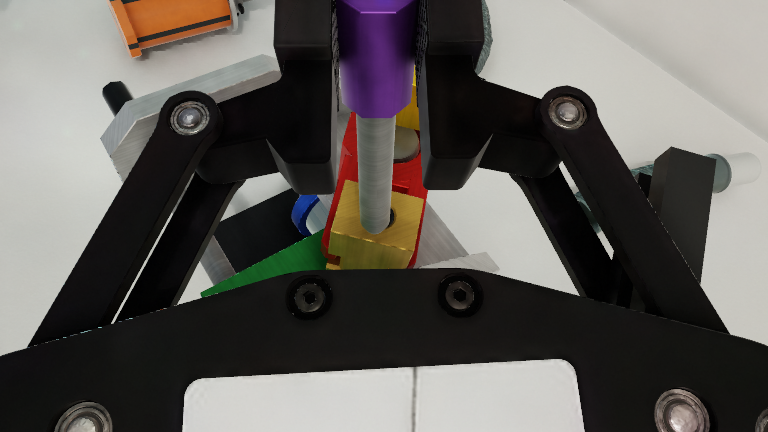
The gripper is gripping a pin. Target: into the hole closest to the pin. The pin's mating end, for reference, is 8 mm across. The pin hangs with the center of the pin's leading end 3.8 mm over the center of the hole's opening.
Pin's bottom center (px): (374, 226)
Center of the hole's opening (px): (378, 214)
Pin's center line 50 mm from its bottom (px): (376, 101)
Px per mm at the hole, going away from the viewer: 3.0
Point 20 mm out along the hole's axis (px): (389, 175)
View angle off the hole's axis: 31°
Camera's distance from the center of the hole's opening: 15.4 cm
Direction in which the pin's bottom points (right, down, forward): [-0.02, 0.51, 0.86]
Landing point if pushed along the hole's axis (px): (373, 232)
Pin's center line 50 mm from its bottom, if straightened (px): (408, 104)
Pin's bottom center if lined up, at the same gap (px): (380, 208)
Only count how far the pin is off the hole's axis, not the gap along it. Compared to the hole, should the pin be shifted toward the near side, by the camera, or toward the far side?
Toward the far side, 6 mm.
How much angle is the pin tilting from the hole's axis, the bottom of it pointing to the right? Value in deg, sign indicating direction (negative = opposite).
7
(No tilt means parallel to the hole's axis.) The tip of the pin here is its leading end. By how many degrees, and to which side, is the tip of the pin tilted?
7° to the right
